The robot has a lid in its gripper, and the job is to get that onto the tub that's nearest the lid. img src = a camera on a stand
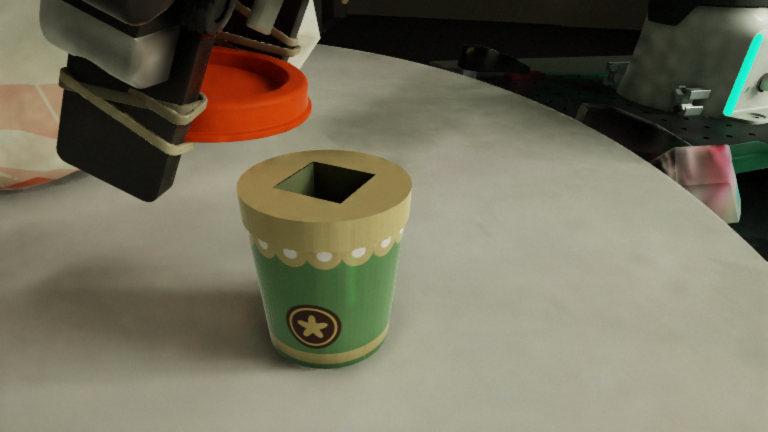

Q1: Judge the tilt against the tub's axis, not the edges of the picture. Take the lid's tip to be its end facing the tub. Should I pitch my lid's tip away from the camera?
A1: No.
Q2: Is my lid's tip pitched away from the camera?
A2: Yes.
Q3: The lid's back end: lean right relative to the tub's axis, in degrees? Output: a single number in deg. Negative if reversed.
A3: 6
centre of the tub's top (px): (325, 180)
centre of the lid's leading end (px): (202, 100)
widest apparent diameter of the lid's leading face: 233 px
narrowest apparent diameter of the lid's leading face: 73 px
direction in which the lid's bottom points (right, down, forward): [-0.13, 0.86, 0.49]
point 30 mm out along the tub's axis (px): (322, 67)
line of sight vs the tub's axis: 66°
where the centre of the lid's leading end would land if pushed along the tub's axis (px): (214, 185)
